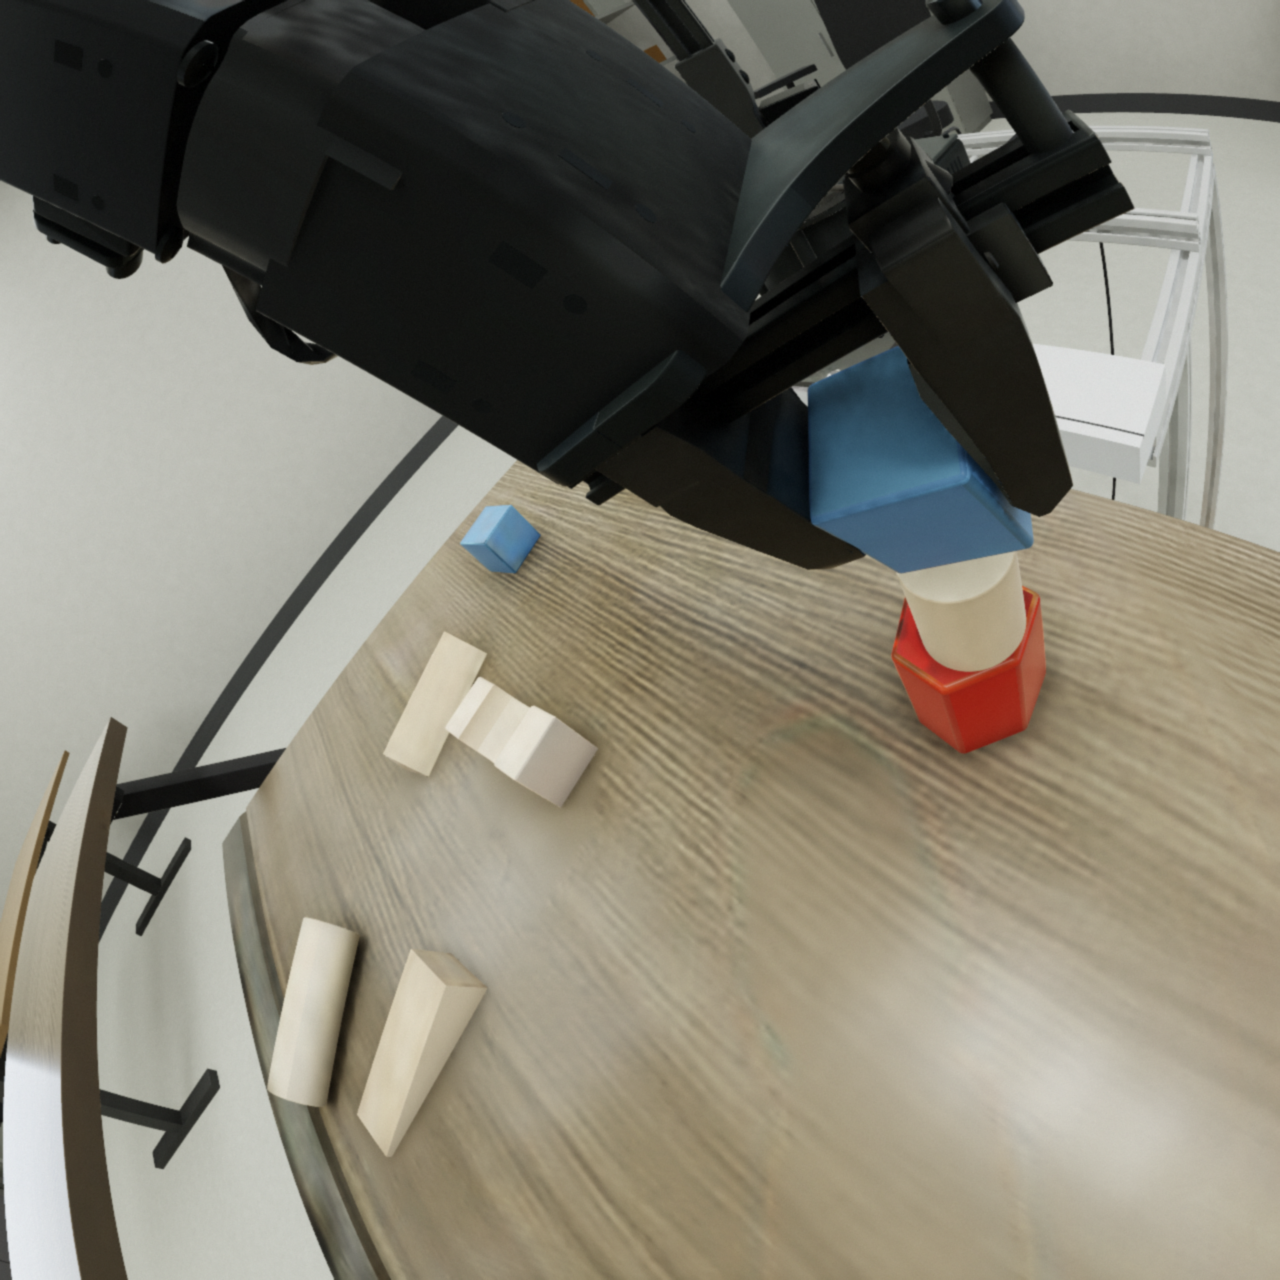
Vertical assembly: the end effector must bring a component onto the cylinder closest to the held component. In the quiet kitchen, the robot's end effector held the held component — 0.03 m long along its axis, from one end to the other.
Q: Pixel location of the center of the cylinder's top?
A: (953, 549)

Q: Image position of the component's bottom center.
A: (958, 494)

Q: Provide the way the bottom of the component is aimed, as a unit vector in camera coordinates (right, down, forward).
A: [0.79, 0.21, 0.58]

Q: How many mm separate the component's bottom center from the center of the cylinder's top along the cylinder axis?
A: 22.0 mm

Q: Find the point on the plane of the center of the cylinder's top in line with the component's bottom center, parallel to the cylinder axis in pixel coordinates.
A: (977, 566)

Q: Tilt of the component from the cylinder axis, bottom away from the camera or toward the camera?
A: away

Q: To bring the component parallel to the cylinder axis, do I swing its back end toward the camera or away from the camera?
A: away

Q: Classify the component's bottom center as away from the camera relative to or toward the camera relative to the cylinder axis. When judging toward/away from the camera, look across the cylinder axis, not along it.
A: toward

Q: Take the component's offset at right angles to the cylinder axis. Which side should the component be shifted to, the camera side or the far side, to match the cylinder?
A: The far side, 6.4 mm.

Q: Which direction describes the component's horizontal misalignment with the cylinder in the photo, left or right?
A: Right

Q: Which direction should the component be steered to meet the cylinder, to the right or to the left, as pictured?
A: It should be steered to the left.

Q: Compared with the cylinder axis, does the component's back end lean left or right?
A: left

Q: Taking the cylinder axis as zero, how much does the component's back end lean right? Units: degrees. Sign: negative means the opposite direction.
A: -19

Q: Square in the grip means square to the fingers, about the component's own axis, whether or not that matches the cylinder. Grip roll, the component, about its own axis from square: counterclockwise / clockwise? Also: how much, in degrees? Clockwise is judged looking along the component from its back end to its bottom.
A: clockwise, 6 deg
